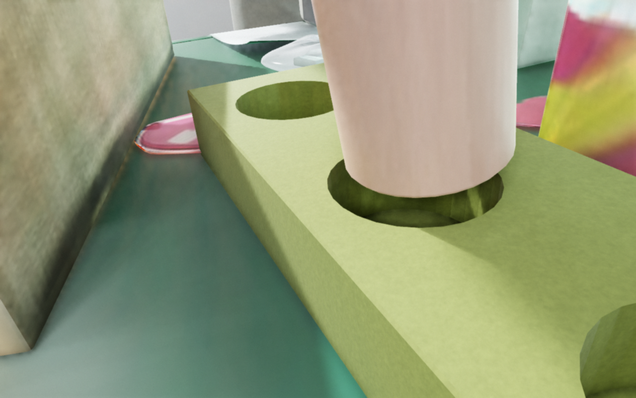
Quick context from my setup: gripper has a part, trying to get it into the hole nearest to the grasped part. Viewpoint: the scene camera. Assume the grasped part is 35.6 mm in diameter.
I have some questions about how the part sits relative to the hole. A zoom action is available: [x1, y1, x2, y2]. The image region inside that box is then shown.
[270, 0, 590, 320]
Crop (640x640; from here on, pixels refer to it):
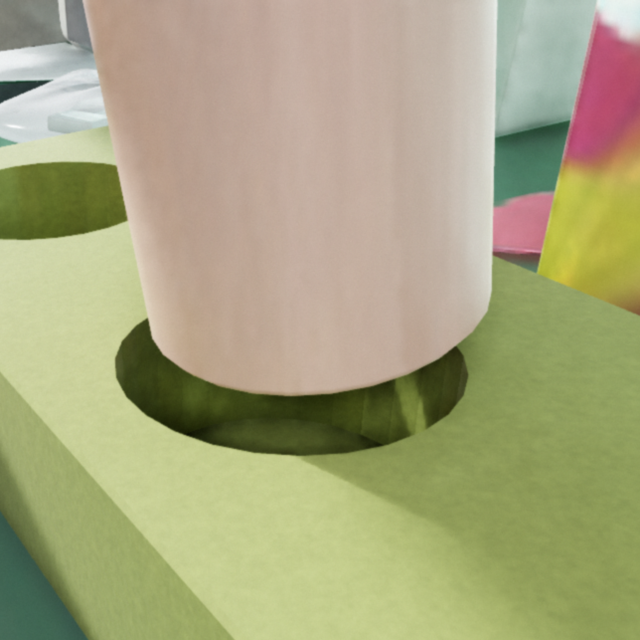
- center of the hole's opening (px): [285, 357]
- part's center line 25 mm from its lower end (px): [291, 78]
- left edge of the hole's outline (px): [117, 350]
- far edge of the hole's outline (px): [291, 285]
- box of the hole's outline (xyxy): [115, 286, 466, 454]
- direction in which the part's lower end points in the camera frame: [0.21, 0.82, 0.53]
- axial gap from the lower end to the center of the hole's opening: 5.3 mm
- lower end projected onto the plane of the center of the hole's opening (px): [310, 350]
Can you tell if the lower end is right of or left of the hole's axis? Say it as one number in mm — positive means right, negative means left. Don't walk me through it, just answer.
+2.7
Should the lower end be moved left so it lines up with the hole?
yes
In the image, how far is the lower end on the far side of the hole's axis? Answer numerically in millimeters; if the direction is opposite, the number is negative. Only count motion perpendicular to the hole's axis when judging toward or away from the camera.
+1.8
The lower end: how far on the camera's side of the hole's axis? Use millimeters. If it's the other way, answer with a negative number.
-1.8
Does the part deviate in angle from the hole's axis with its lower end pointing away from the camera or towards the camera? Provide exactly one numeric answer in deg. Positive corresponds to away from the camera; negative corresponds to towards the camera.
+3
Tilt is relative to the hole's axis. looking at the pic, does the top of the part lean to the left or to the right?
left
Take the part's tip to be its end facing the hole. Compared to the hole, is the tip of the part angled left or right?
Right.
